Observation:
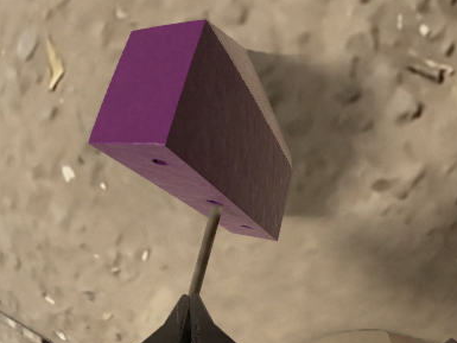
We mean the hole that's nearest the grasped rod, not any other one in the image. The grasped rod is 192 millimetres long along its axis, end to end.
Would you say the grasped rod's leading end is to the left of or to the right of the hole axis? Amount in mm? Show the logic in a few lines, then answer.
Leading end at [217, 206], hole at [213, 202]
Gap along the axis ≈ 1.0 mm
Pushed straight in, it lands at [218, 204]
Its miss has a component of 4.9 px right
Scale that way ≈ 2.4 px/mm
Offset = 4.9 / 2.4 = 2.0 mm
Answer: Right, 2.0 mm
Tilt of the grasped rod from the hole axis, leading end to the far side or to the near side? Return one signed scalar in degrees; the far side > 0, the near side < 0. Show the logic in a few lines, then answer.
If it were straight, the grasped rod would be seen about 78° from end-on
It's seen about 87° from end-on
Its back end leans 87 - 78 = 9° to the far side, so its leading end points to the near side
Answer: -9
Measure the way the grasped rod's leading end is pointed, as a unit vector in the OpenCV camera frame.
[0.26, -0.96, -0.05]
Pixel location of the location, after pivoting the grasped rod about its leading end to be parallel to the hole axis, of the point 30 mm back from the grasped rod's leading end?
[200, 276]
